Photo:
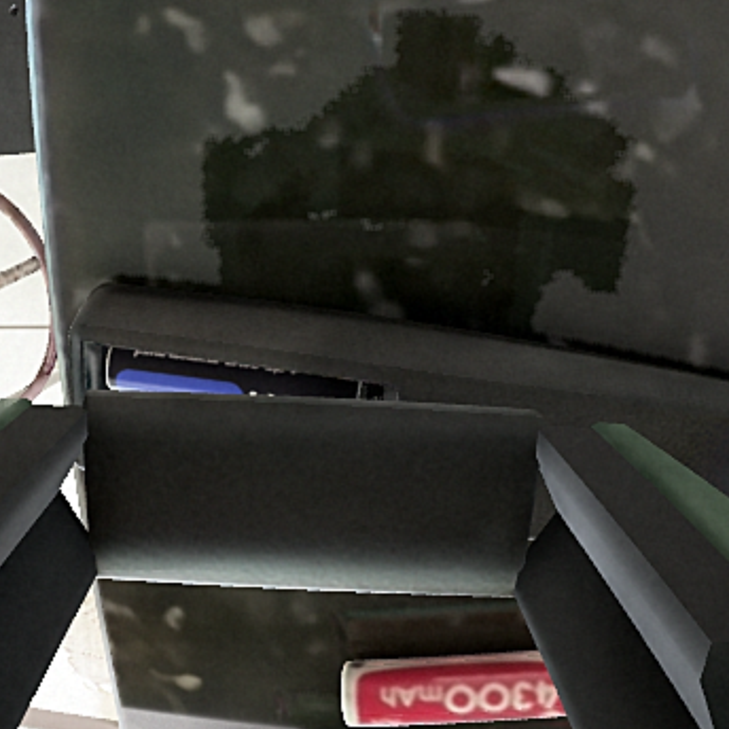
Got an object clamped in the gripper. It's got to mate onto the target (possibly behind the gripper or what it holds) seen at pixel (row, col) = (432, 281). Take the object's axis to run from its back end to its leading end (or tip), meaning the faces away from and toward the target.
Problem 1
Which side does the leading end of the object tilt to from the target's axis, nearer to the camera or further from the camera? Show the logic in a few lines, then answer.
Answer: Leading end at (309, 495)
10 mm back along its center line: (308, 528)
If it were straight, that would be at (297, 539)
The difference has a component of 12.9 px nearer to the camera
At about 7.73 px/mm, that's 12.9 / 7.73 = 1.7 mm
Its back end leans asin(1.7 / 10) = 10° that way, so its leading end points further from the camera
=> further
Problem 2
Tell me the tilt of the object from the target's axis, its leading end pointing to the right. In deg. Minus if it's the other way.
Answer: -4
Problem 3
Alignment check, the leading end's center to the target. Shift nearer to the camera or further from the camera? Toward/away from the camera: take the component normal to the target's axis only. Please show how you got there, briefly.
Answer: Leading end at (309, 495), target at (281, 432)
Gap along the axis ≈ 36.3 mm
Pushed straight on, it lands at (341, 383)
Its miss has a component of 65.7 px nearer to the camera
Scale that way ≈ 5.63 px/mm
Offset = 65.7 / 5.63 = 11.7 mm
=> further
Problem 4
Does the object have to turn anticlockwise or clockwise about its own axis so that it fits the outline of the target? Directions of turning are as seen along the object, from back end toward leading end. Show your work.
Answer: Across its leading end, its midline runs from (93, 485) to (526, 505)
Matched to the target, that would run from (92, 471) to (523, 518)
So it's rolled about 4° anticlockwise
=> clockwise
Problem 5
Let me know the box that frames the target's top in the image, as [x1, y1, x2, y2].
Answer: [65, 323, 526, 540]
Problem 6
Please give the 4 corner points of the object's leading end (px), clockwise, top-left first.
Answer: (88, 389), (539, 409), (512, 592), (98, 573)
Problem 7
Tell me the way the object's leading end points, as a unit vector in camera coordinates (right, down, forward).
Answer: [0.03, -0.37, 0.93]
